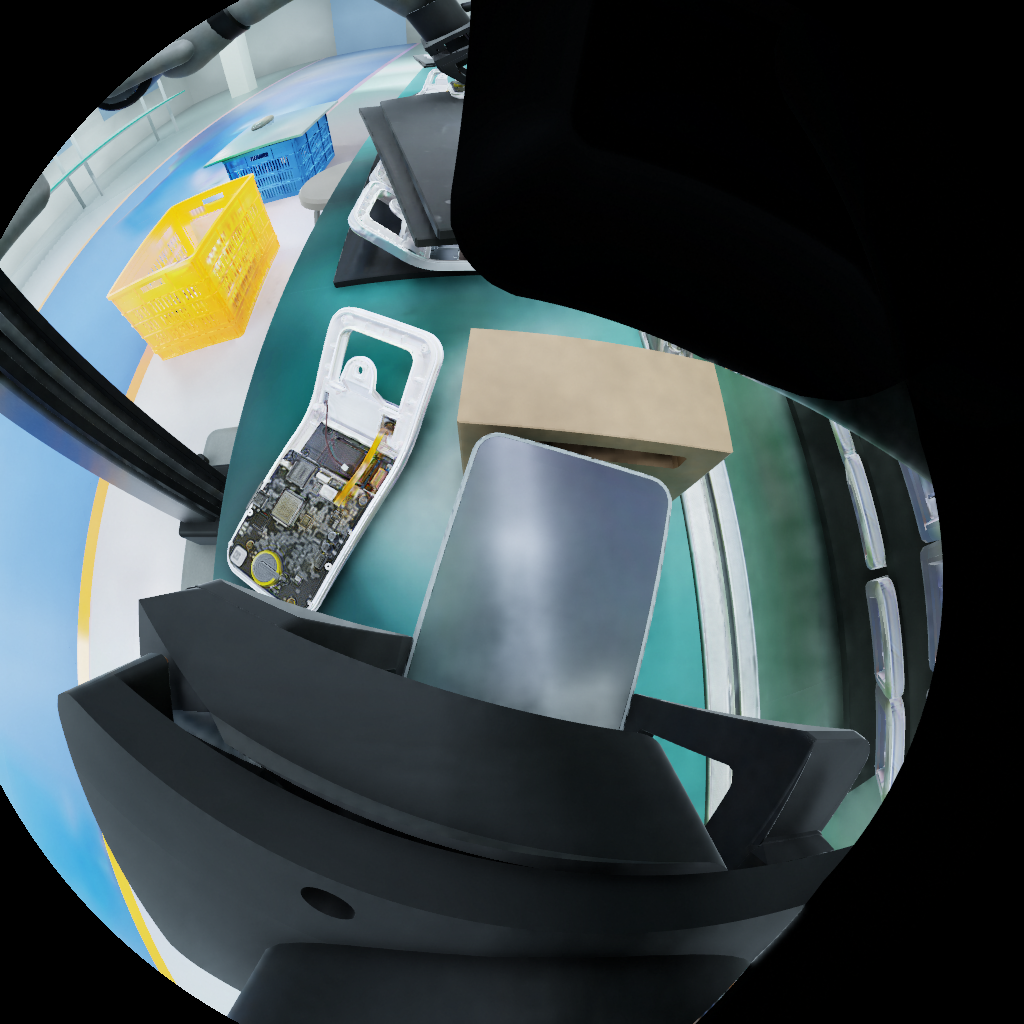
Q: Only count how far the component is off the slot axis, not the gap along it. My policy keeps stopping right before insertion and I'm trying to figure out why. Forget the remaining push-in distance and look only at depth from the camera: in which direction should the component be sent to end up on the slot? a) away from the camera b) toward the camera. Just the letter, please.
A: a
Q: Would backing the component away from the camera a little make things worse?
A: No
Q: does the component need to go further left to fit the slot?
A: no
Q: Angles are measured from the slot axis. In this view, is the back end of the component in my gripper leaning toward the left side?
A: Yes
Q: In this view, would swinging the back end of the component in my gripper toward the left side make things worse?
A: Yes
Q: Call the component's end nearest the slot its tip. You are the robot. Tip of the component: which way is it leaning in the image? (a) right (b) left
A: a
